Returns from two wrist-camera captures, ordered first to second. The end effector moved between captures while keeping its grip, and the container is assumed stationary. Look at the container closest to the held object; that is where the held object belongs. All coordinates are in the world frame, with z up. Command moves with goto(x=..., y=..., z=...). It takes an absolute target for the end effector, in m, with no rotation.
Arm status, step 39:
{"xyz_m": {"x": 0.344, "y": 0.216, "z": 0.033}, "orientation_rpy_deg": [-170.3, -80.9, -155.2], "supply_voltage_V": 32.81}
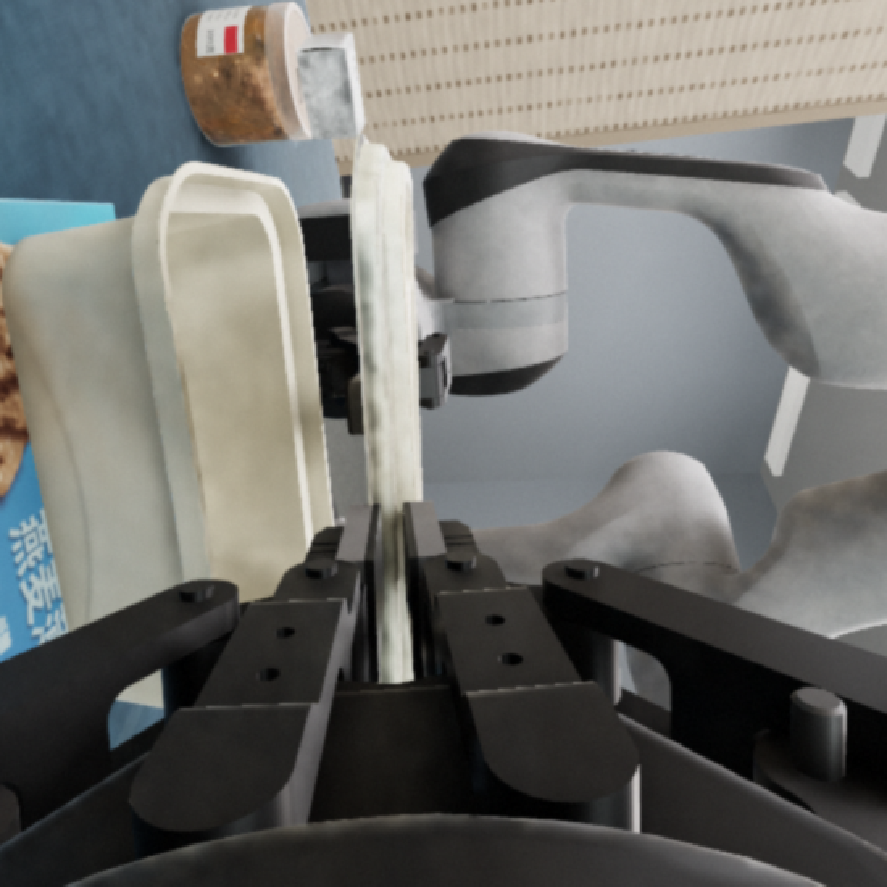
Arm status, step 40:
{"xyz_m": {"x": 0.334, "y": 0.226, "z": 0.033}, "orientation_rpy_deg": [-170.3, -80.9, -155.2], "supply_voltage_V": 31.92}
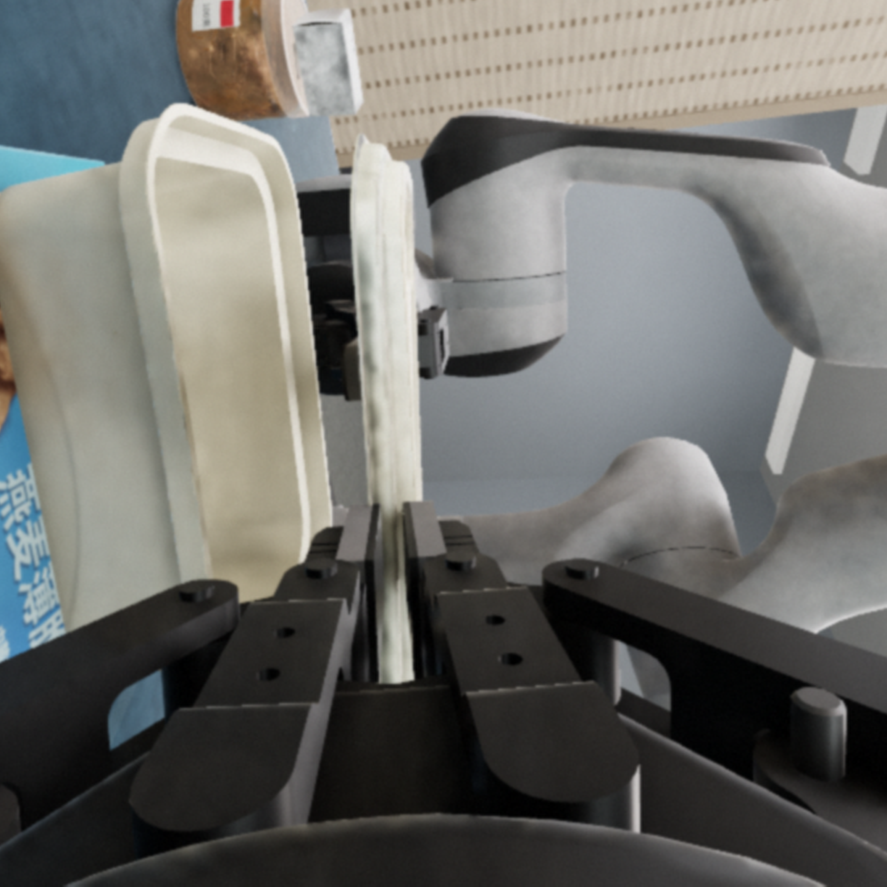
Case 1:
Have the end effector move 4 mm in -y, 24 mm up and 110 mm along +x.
goto(x=0.444, y=0.222, z=0.057)

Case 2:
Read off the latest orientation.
[-170.3, -80.9, -155.2]
